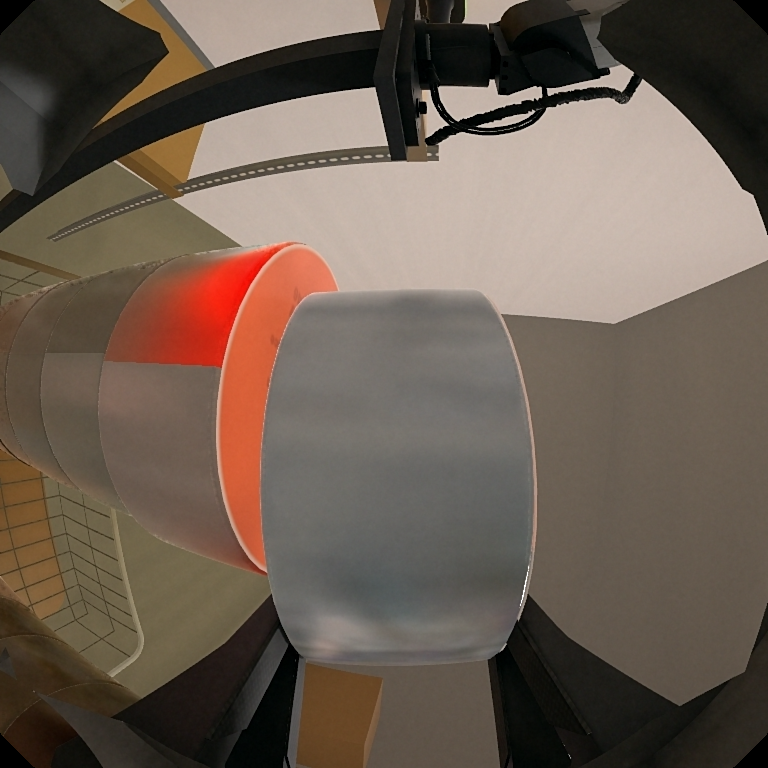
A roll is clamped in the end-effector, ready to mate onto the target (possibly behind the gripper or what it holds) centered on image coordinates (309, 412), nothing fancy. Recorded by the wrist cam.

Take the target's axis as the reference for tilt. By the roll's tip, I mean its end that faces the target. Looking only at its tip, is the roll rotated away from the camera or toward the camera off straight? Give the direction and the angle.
Toward the camera, 6°
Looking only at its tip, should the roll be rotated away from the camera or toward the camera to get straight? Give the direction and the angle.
Away from the camera, 6°
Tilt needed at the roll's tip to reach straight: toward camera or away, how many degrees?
Away, 6°
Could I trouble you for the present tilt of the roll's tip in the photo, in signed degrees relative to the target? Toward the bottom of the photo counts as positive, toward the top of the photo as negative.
+6°
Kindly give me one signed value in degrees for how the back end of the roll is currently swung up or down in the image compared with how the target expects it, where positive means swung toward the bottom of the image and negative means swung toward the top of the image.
-6°
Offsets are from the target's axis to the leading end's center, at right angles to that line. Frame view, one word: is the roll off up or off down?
down
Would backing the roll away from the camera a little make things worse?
No
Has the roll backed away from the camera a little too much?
No
